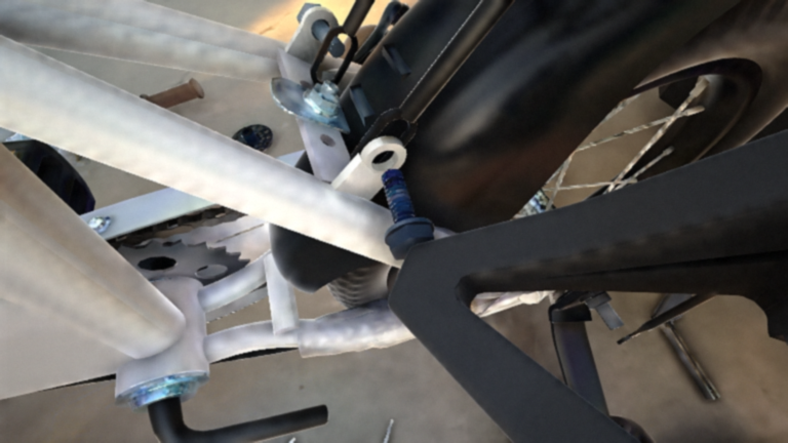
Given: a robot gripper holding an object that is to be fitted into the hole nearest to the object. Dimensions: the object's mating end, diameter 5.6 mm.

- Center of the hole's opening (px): (385,161)
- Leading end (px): (391,176)
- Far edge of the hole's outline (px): (389,169)
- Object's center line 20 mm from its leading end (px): (411,242)
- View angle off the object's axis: 51 deg
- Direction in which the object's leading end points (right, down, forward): [-0.23, -0.83, 0.51]
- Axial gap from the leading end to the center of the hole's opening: 3.7 mm
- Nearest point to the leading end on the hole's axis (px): (390,171)
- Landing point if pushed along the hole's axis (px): (386,166)

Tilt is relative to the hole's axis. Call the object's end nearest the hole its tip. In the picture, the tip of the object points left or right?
right

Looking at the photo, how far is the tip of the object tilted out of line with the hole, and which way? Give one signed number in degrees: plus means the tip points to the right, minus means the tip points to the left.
8°

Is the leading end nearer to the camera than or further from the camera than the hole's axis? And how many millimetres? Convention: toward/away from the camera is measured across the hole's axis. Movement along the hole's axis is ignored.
Further, 2.2 mm

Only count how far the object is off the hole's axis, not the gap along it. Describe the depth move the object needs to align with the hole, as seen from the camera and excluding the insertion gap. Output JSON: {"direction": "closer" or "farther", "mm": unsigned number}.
{"direction": "closer", "mm": 2.2}
